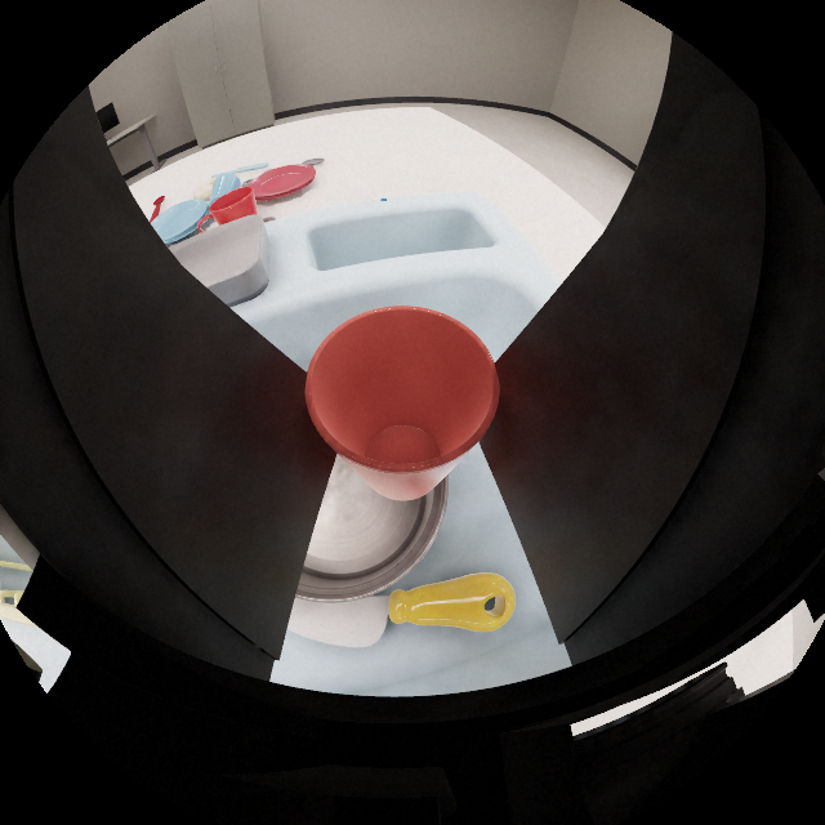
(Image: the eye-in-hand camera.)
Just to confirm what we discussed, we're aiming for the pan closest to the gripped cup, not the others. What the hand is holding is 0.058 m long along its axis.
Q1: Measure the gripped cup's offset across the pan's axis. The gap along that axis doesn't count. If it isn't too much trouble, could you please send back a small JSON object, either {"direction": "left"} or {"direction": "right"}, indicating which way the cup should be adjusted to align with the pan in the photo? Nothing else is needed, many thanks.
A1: {"direction": "left"}

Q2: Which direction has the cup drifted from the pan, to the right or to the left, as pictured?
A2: It has drifted to the right.

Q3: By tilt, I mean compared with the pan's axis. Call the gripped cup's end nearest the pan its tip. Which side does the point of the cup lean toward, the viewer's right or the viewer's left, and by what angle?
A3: The viewer's right, 2°

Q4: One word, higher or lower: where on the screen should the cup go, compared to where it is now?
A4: lower

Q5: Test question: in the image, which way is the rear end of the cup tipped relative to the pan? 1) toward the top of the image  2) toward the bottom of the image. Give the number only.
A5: 1

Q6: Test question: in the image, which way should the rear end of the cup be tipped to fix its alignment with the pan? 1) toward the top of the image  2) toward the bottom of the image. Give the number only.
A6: 2

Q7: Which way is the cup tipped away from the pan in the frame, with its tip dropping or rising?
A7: dropping
